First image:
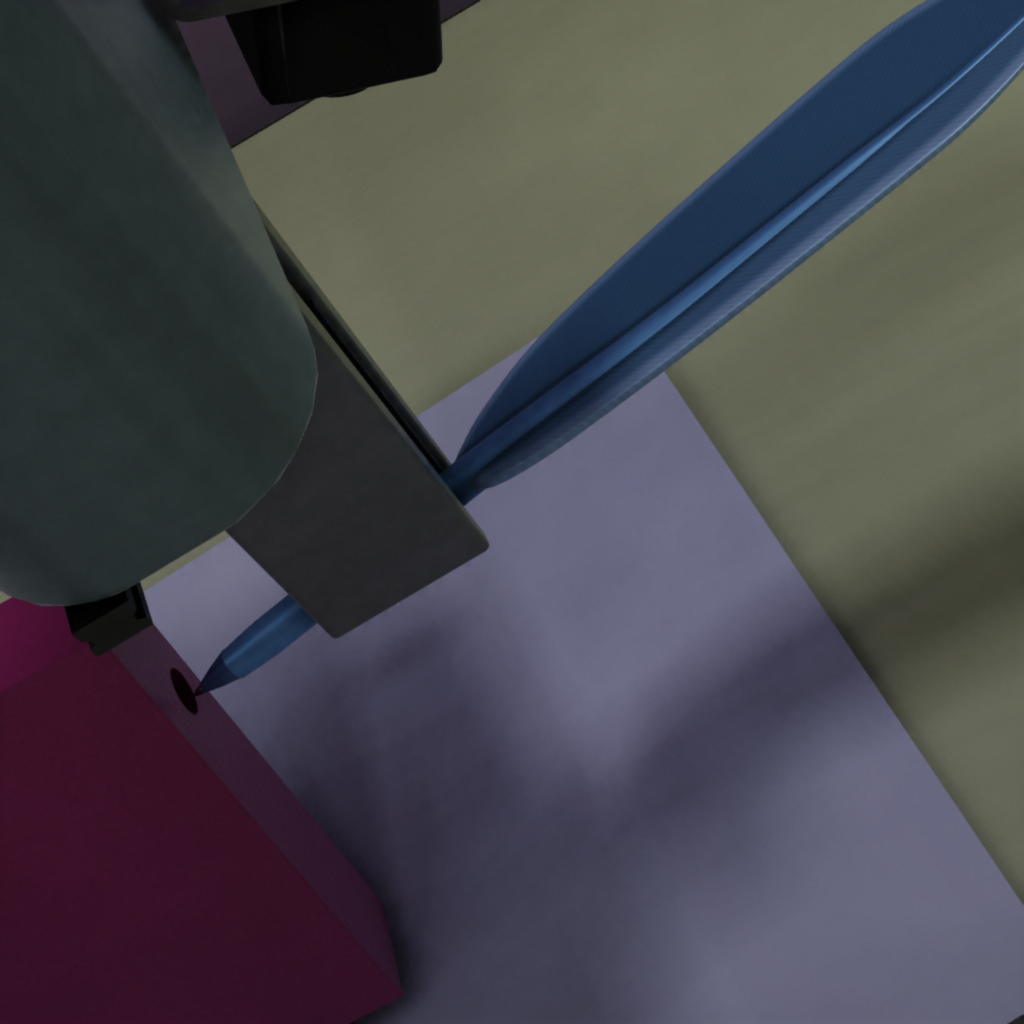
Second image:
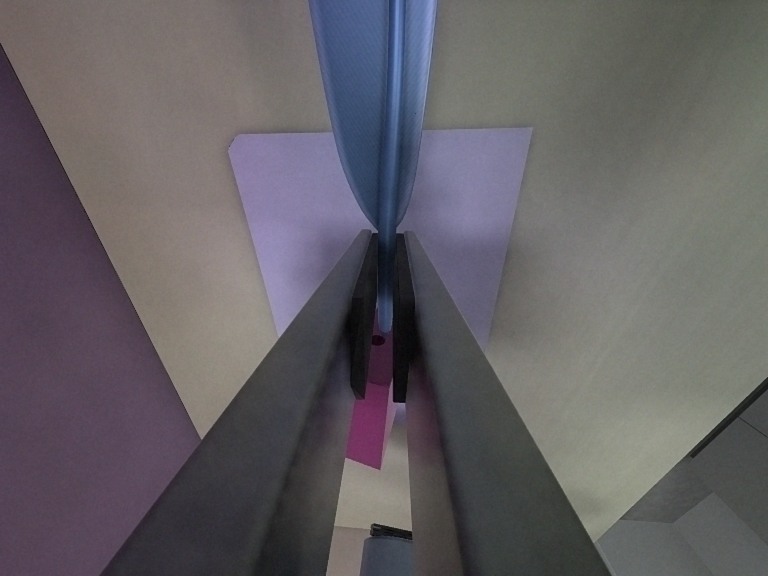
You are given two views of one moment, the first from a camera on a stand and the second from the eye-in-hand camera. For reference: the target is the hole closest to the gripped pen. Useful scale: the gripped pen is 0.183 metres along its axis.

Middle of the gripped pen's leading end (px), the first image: [194, 695]
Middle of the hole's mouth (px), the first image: [184, 691]
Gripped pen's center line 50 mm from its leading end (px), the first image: [416, 514]
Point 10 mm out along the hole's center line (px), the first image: [234, 664]
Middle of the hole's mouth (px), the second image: [376, 340]
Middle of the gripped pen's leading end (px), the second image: [384, 340]
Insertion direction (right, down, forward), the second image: [-0.07, 0.89, 0.44]
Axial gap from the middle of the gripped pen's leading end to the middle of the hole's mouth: 3 mm
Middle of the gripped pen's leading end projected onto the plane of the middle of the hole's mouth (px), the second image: [384, 343]
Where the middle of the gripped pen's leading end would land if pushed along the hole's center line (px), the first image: [181, 702]
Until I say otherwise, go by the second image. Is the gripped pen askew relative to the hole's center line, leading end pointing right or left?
Right
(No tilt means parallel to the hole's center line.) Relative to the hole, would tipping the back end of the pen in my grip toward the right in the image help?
Yes
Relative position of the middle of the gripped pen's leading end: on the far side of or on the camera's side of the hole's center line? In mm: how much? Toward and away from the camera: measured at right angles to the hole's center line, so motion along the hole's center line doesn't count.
Camera's side, 3 mm
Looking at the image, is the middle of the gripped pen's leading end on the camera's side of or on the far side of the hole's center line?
Camera's side
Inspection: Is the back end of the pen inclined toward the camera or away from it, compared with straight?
The back end is inclined 12° toward the camera.
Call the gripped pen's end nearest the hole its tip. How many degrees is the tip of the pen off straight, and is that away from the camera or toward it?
12°, away from the camera
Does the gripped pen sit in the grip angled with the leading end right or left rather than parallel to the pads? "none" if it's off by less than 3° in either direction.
none
